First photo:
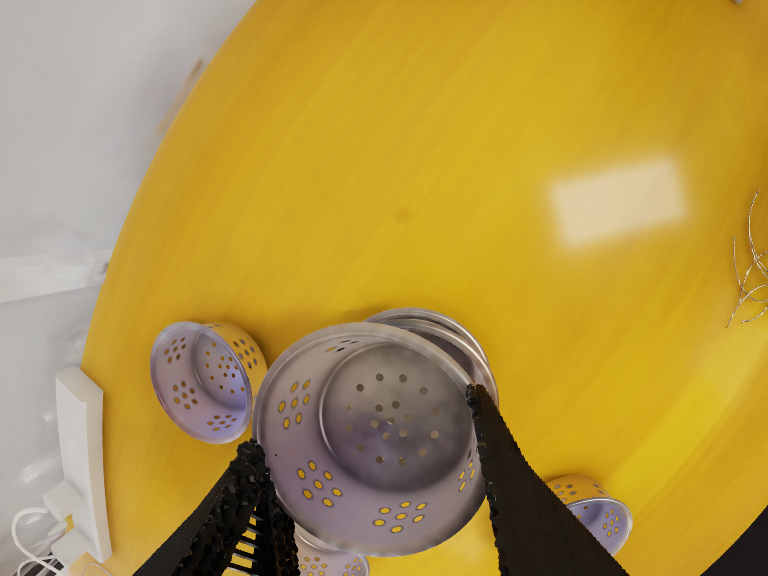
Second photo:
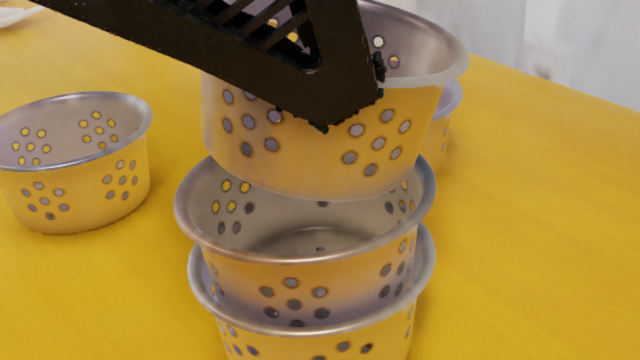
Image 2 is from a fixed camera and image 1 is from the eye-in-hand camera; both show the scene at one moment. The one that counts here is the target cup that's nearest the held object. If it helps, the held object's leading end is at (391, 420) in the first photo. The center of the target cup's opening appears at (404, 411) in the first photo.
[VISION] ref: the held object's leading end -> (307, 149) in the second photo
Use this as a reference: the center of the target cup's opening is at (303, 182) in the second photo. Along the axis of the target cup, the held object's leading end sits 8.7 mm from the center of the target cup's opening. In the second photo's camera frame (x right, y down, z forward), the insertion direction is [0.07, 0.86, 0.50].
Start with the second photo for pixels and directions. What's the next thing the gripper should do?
Swing the held object's back end 13° to the left, pivoting on its leading end. Move the held object 2 mm to the left and 4 mm toward the viewer. Then guide it straight in.
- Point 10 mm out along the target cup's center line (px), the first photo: (401, 423)
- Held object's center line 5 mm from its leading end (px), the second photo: (310, 133)
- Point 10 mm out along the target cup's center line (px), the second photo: (300, 151)
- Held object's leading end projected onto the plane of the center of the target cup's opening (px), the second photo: (310, 176)
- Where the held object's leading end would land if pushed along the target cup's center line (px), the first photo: (394, 410)
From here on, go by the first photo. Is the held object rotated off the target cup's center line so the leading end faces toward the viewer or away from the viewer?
Away
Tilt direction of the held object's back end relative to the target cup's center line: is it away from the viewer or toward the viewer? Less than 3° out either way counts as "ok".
Toward
